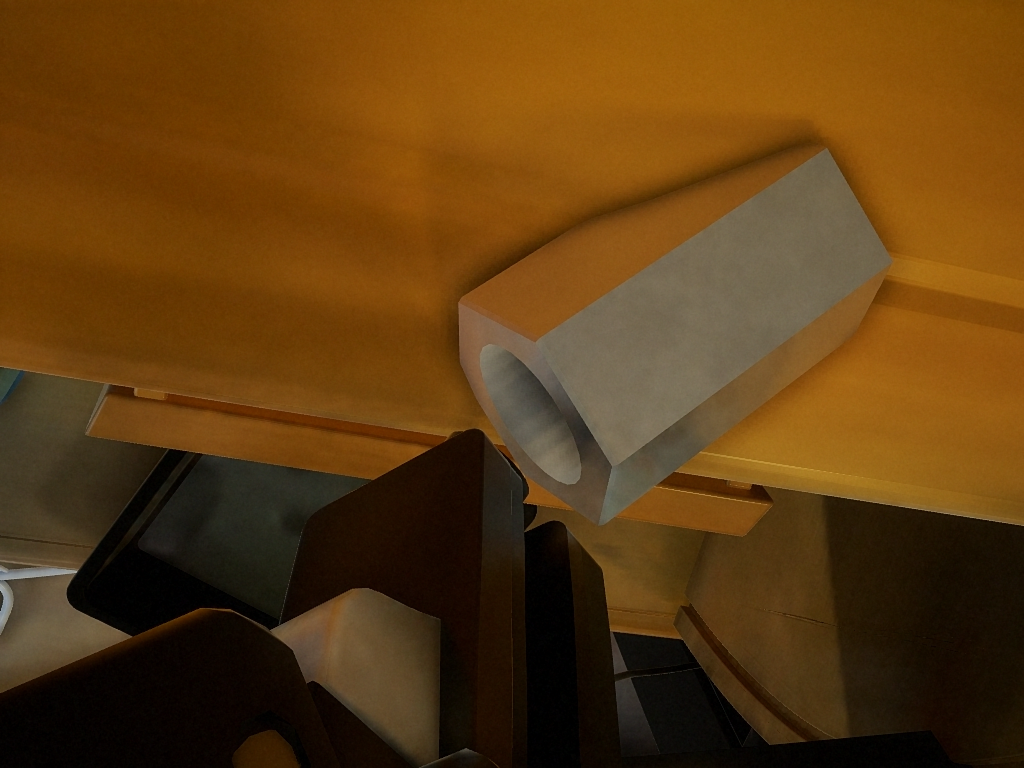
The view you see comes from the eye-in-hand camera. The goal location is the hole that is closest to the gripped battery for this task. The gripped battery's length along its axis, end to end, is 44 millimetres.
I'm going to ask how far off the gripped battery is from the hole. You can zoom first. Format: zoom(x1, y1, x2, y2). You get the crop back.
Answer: zoom(380, 190, 710, 520)
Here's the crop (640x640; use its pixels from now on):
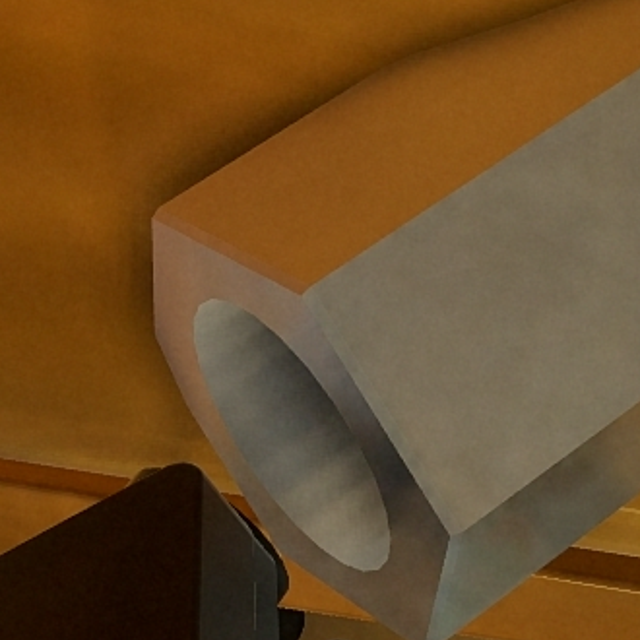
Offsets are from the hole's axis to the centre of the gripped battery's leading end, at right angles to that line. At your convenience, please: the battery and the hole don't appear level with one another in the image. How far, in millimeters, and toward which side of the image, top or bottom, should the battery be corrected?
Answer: Toward the top, 1.8 mm
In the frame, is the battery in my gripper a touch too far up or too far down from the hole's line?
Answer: down
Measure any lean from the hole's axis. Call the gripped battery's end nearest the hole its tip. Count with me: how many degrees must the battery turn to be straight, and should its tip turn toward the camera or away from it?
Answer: 7 degrees, toward the camera.
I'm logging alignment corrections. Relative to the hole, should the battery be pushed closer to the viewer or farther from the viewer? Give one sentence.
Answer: It should be pushed closer to the viewer.
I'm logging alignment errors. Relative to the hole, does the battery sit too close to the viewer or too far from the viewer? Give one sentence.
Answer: It sits too far from the viewer.
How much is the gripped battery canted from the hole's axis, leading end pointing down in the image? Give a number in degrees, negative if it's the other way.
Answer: -17
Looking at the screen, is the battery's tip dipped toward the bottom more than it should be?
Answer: No
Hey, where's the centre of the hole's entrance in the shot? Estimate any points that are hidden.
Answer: (288, 437)
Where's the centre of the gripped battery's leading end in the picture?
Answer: (213, 530)
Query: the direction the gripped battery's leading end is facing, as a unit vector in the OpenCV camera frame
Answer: [0.55, -0.71, 0.44]
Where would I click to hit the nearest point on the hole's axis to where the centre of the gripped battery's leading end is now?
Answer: (231, 477)
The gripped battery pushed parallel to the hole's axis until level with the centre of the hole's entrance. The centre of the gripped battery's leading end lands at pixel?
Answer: (268, 492)
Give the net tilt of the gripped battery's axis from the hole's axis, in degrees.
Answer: 18°
